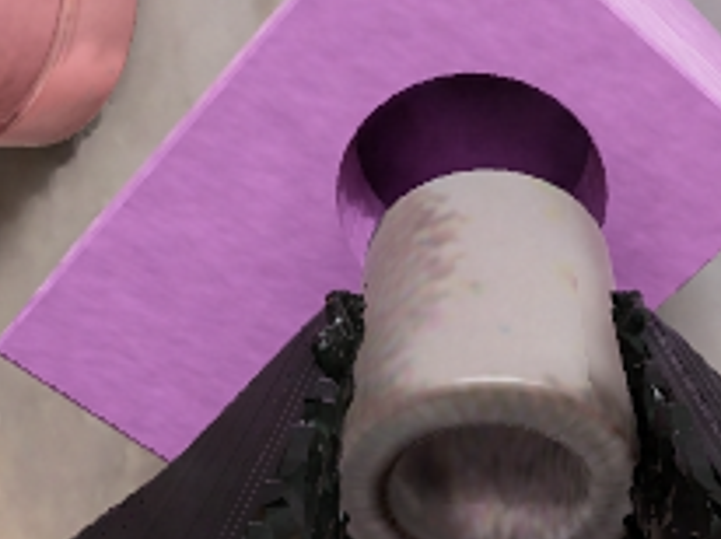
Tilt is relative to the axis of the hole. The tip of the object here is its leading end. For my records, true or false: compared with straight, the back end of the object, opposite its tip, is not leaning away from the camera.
False

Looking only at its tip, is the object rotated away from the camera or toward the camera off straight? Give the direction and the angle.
Toward the camera, 9°

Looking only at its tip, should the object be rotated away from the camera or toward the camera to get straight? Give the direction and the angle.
Away from the camera, 9°

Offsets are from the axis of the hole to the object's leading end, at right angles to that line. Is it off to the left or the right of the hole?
right

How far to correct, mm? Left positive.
1.7 mm

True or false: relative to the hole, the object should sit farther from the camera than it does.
False

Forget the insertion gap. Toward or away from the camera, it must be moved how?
Toward the camera

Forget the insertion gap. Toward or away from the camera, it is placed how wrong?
Too far away from the camera
